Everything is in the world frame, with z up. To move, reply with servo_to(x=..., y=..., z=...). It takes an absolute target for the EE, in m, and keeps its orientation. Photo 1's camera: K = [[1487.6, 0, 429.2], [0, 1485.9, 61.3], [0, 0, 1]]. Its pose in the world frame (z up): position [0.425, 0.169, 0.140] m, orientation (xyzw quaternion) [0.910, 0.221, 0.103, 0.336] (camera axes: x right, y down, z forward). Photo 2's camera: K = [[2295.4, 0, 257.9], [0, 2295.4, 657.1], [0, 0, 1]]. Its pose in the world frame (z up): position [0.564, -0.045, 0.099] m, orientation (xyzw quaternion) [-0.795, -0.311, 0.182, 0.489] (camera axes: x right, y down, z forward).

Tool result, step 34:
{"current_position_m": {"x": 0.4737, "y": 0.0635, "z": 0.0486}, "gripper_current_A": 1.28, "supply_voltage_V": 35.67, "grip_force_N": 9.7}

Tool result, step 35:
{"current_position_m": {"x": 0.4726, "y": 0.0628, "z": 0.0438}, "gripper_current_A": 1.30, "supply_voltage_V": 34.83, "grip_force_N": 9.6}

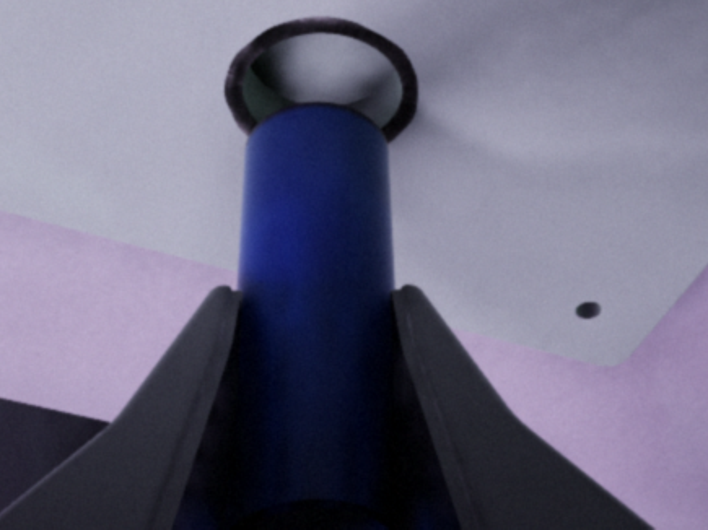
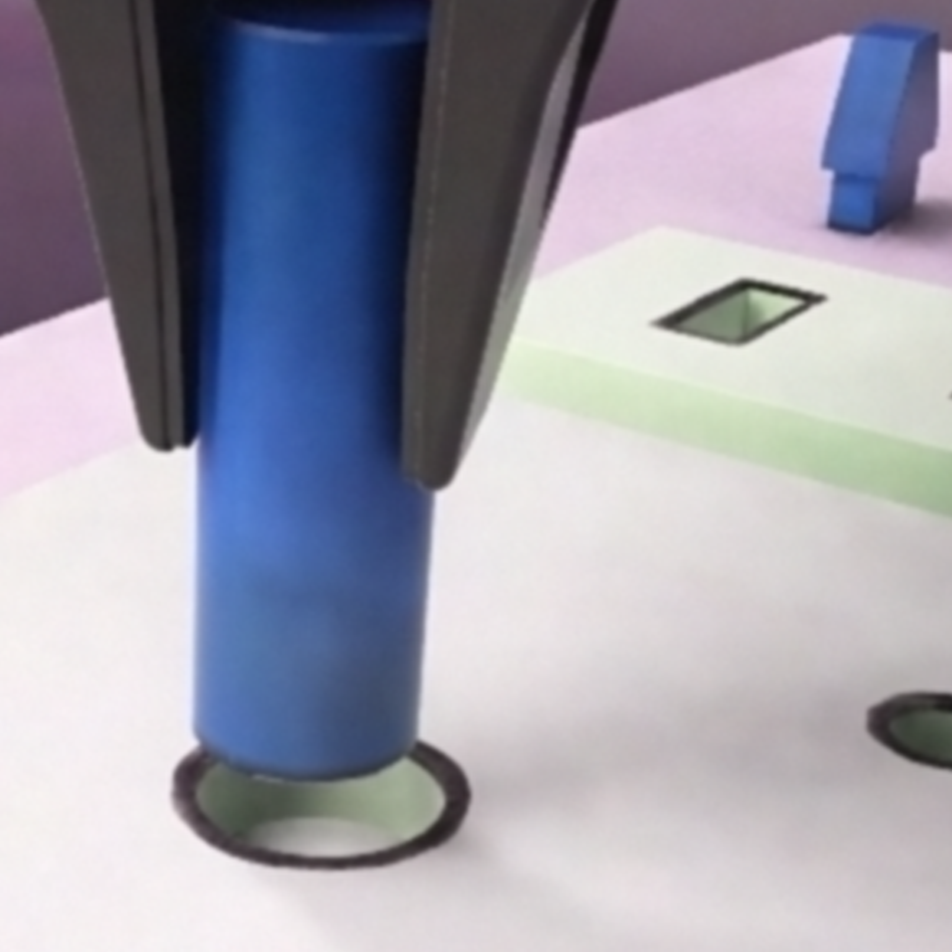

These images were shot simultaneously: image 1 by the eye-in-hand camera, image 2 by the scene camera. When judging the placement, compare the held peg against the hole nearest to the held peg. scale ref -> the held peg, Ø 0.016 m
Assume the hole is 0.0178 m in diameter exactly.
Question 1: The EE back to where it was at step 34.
servo_to(x=0.4737, y=0.0635, z=0.0486)

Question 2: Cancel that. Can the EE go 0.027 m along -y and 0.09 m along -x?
servo_to(x=0.3826, y=0.0358, z=0.0438)

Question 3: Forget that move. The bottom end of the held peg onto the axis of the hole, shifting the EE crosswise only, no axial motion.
servo_to(x=0.4718, y=0.0656, z=0.0438)
